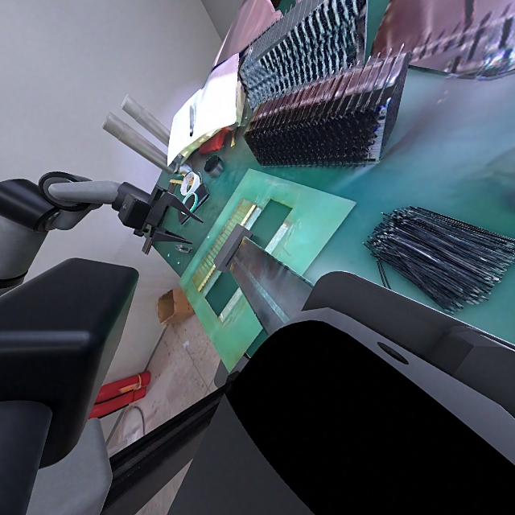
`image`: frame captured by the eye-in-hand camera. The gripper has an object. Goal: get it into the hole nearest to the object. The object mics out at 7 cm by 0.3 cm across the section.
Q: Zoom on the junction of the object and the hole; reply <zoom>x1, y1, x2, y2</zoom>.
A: <zoom>180, 190, 330, 340</zoom>
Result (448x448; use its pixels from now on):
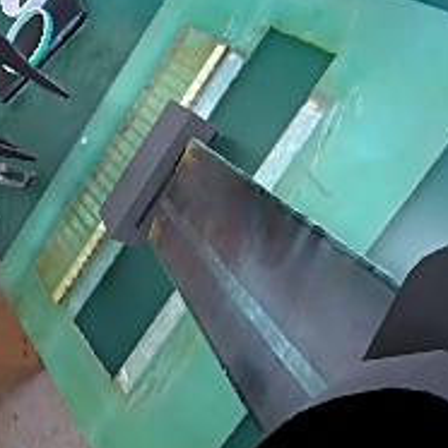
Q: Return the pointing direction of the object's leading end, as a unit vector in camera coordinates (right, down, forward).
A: [-0.40, -0.35, 0.85]
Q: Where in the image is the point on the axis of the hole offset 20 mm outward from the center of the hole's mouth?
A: (174, 194)
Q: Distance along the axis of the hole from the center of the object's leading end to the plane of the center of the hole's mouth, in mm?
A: Hard to tell from this far: roughly 0 to 21 mm. A closer look would help.
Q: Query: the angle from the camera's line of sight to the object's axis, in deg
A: 25.4
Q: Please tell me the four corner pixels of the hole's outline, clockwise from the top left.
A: (192, 136), (196, 139), (138, 229), (133, 227)
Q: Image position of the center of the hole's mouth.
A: (164, 183)
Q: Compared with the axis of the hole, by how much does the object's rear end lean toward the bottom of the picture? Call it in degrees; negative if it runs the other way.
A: -1.3
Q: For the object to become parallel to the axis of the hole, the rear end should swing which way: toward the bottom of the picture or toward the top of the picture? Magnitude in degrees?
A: 1.3 degrees down
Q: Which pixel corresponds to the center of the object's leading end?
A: (170, 189)
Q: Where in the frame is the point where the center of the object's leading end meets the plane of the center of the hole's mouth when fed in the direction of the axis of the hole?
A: (163, 181)
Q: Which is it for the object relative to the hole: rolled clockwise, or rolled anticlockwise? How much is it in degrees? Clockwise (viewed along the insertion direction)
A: 9.9 degrees anticlockwise
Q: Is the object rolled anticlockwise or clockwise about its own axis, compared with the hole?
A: anticlockwise
